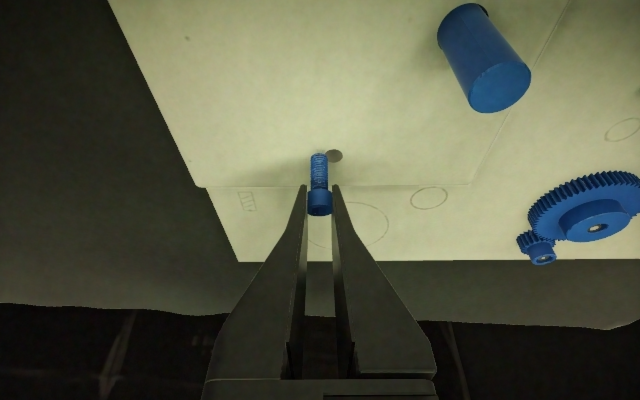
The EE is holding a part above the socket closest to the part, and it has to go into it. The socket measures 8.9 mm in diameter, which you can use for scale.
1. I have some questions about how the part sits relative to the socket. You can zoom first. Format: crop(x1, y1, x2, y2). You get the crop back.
crop(260, 130, 360, 230)
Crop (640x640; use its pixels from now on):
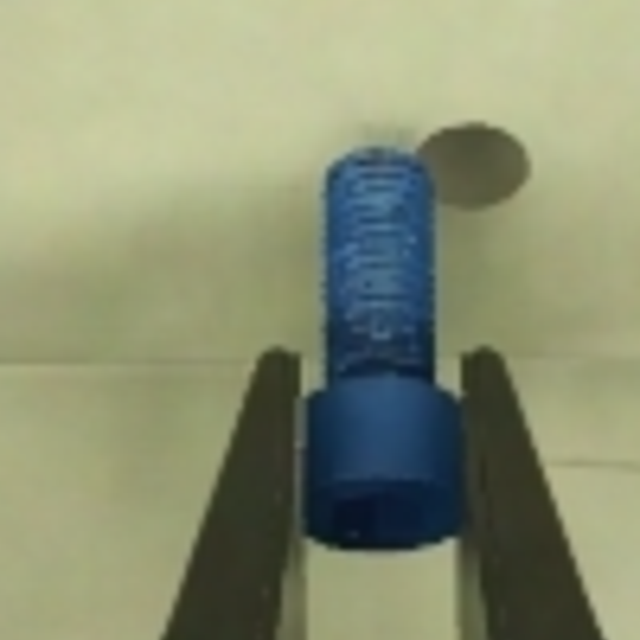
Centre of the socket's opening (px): [470, 169]
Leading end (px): [378, 179]
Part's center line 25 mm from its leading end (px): [383, 473]
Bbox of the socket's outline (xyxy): [412, 125, 528, 211]
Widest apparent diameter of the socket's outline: 117 px
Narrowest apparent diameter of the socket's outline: 85 px
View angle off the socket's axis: 43°
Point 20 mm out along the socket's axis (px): [478, 365]
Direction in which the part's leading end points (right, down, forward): [-0.02, -0.89, 0.46]
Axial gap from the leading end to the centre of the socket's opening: 2 mm
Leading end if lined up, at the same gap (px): [471, 189]
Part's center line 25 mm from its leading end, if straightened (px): [378, 434]
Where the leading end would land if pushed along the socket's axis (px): [378, 159]
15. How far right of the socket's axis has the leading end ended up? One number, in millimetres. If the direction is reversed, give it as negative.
-7
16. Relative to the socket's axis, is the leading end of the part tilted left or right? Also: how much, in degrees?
0°
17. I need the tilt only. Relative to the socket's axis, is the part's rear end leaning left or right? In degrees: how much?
0°
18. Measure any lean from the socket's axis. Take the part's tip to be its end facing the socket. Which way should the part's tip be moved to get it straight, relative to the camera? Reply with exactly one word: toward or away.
away
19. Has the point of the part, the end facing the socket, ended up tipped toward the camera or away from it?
Toward the camera
